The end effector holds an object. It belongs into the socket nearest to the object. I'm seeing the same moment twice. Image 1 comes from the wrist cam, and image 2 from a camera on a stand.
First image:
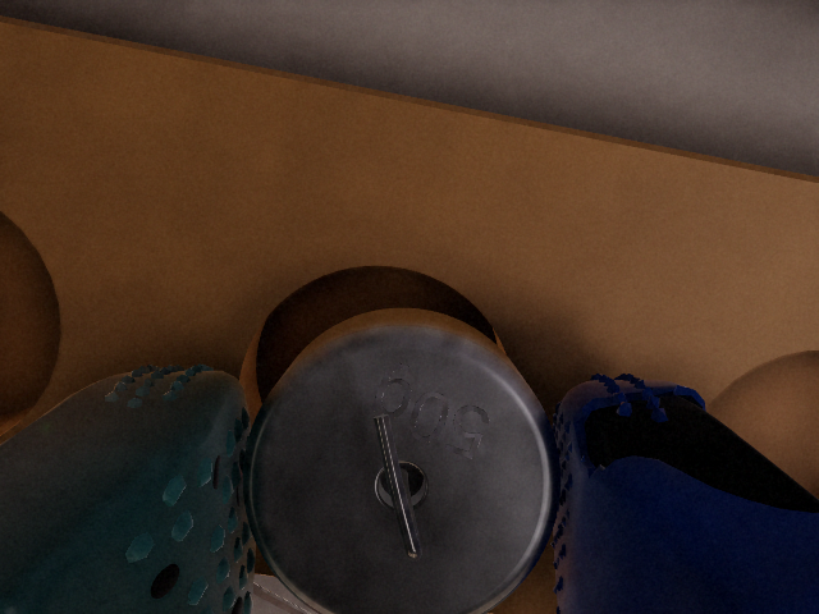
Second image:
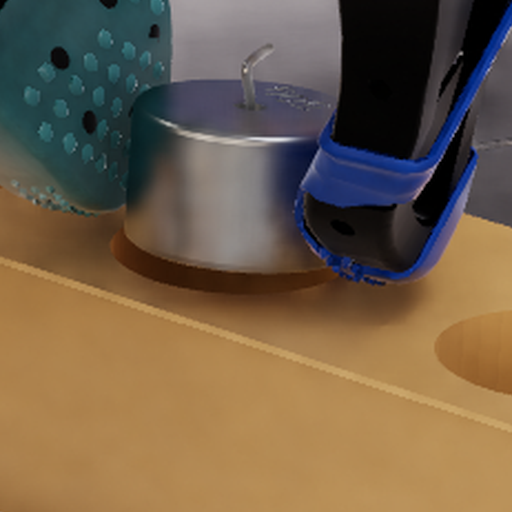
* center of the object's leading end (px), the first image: (402, 440)
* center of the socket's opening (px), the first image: (376, 402)
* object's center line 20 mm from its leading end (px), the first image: (401, 506)
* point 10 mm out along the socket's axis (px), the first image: (374, 436)
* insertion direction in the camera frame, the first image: [-0.02, -0.18, 0.98]
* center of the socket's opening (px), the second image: (231, 250)
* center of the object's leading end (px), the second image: (239, 242)
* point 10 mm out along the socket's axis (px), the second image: (236, 161)
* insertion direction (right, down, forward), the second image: [-0.05, 0.93, 0.36]
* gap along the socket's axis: 2.3 mm
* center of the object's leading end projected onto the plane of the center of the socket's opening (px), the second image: (238, 263)
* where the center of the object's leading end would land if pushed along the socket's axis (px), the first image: (402, 432)
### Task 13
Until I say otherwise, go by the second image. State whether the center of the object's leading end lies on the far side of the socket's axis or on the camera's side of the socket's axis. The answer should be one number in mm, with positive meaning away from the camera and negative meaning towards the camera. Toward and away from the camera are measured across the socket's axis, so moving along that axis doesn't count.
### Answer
-3.7
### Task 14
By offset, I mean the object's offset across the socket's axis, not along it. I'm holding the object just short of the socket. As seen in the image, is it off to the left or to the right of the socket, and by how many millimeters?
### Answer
To the right, 0.9 mm
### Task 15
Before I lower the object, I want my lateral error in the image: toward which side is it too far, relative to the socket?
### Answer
The right.
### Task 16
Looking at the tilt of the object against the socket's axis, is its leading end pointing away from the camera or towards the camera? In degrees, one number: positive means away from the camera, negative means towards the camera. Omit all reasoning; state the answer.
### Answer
-5
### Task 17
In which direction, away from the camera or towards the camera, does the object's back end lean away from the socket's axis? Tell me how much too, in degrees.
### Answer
away, 5°
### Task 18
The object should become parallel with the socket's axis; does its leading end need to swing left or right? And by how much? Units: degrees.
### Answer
right, 1°
